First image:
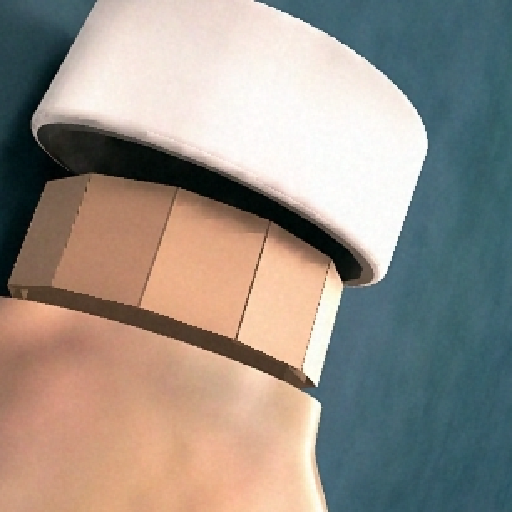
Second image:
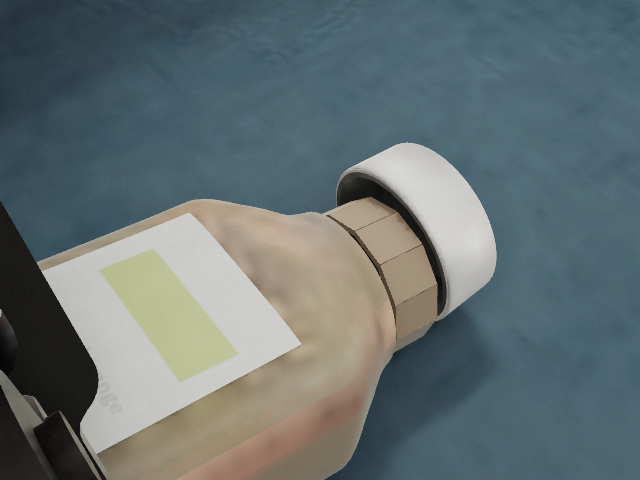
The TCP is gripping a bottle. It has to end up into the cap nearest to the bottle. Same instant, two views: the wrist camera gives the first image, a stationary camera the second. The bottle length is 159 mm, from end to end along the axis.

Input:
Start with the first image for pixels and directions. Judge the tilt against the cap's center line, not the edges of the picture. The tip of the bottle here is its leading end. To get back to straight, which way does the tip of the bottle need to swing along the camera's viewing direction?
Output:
Toward the camera
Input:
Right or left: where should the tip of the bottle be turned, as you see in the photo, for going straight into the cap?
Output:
right
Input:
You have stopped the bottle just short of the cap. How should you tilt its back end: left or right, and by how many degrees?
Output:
Left, 6°
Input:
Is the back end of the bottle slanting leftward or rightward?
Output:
It slants rightward.
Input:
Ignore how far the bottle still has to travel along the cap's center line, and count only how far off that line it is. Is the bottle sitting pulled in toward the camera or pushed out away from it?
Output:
Pushed out away from the camera, 3.8 mm.
